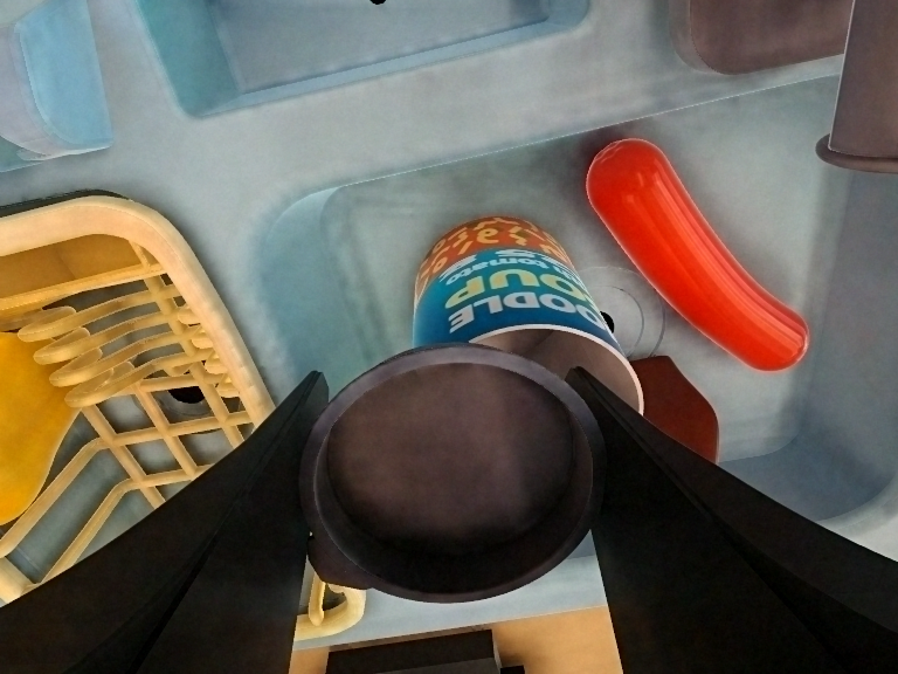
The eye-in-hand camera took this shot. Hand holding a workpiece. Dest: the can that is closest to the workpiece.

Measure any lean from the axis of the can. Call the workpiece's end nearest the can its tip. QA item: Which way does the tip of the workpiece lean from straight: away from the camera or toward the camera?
The tip leans 8.6° away from the camera.

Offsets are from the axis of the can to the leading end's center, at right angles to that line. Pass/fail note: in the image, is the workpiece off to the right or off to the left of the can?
Off to the left

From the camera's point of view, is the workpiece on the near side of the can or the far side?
The near side.

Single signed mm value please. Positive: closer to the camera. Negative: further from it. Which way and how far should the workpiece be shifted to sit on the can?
-7

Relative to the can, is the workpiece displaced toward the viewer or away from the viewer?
Toward the viewer

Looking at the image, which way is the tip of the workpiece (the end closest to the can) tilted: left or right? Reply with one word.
left
